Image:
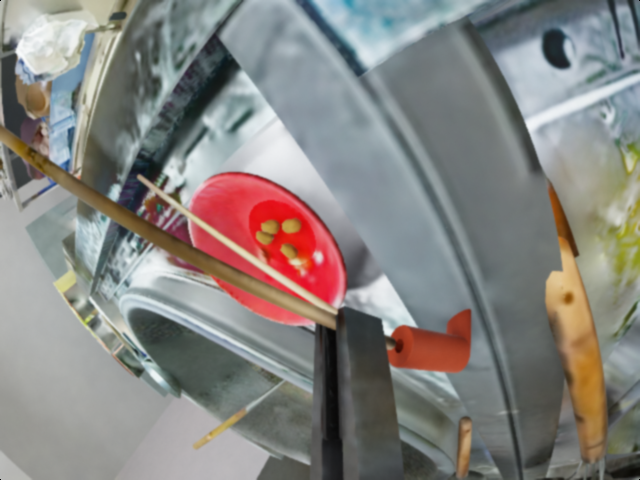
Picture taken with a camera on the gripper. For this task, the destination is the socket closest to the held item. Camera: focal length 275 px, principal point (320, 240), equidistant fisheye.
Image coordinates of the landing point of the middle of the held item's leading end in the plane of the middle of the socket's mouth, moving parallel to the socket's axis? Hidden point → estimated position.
(396, 345)

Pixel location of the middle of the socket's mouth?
(399, 345)

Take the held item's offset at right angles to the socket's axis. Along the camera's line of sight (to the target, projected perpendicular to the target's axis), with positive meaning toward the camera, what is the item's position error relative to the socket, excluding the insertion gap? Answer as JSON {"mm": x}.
{"mm": -3}

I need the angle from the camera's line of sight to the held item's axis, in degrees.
43 degrees

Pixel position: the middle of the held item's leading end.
(392, 344)

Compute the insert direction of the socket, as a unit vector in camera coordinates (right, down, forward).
[0.92, 0.31, 0.22]

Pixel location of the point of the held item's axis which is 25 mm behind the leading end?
(357, 331)

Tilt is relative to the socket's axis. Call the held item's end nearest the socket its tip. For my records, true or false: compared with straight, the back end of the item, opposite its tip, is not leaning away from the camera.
True

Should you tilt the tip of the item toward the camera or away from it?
toward

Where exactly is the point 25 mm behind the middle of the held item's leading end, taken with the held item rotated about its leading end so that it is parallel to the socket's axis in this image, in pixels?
(348, 335)

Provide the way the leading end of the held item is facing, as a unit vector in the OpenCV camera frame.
[0.79, 0.46, 0.40]

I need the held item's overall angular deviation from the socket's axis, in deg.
15 degrees
